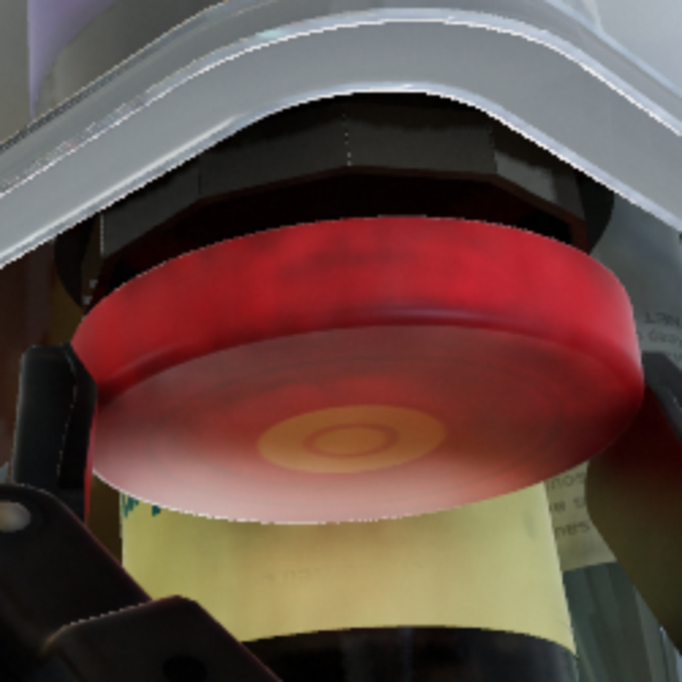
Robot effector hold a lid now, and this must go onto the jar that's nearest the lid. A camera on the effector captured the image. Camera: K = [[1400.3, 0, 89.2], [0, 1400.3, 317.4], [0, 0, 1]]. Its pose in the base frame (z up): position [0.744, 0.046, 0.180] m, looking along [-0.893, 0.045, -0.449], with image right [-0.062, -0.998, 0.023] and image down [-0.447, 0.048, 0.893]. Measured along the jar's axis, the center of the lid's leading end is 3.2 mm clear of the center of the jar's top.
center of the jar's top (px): x=334, y=305
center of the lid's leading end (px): x=341, y=352
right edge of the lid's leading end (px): x=628, y=324
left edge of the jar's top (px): x=87, y=333
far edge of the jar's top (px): x=346, y=402
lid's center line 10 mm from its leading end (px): x=349, y=432
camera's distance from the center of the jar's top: 16.2 cm
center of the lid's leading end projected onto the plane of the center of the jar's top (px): x=338, y=328
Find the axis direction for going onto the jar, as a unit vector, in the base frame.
[0.00, 0.00, -1.00]
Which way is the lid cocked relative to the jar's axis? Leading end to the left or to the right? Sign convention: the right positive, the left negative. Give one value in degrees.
1
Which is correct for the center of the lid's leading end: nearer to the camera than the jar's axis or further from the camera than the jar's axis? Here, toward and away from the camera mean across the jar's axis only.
further
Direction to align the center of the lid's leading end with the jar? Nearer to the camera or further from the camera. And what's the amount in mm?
nearer, 6 mm
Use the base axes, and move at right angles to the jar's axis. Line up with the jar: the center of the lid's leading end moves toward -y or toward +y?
+y
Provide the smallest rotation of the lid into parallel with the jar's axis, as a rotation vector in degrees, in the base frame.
[0, 0, 0]
